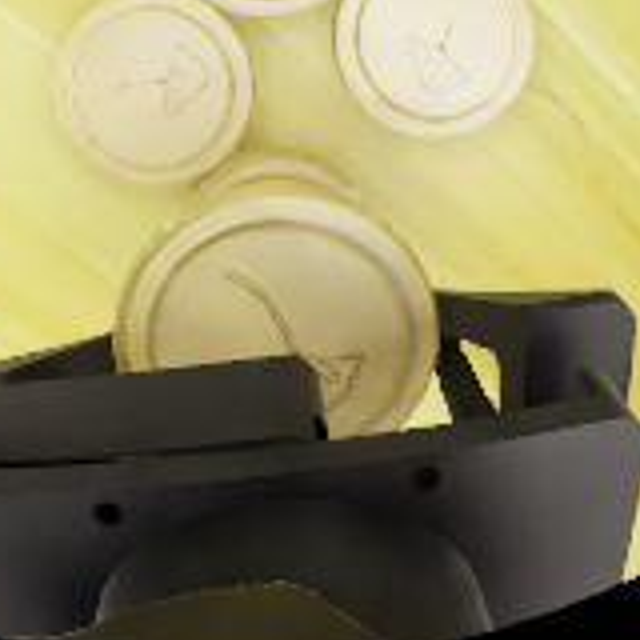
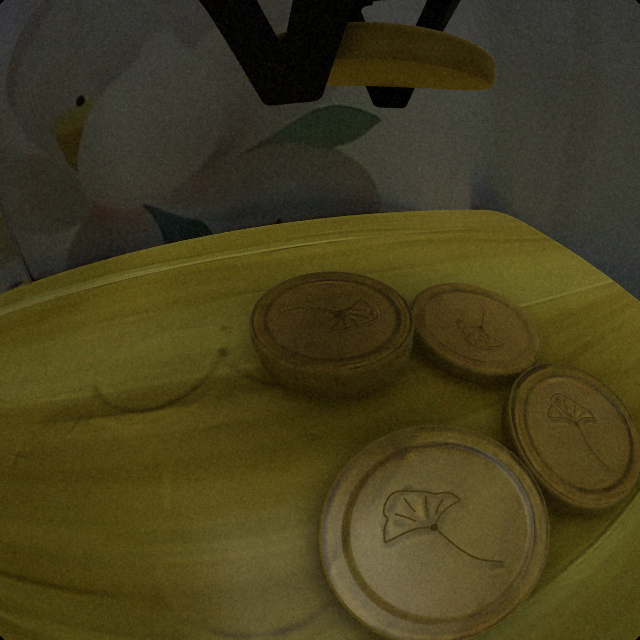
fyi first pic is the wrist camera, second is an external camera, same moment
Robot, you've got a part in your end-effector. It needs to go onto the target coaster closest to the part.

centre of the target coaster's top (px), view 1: (277, 256)
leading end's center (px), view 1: (276, 334)
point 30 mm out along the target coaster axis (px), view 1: (277, 285)
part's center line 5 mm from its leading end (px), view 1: (276, 343)
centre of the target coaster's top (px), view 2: (331, 310)
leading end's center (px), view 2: (369, 77)
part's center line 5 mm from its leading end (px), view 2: (369, 63)
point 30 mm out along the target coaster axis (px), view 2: (331, 253)
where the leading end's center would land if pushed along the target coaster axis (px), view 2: (360, 321)
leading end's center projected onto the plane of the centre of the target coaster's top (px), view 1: (275, 218)
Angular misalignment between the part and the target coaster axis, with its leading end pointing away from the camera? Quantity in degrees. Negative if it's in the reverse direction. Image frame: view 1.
-1
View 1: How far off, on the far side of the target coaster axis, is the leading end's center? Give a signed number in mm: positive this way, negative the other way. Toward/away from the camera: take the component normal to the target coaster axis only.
-15
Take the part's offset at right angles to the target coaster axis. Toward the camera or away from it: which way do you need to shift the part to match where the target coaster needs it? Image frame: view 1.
Away
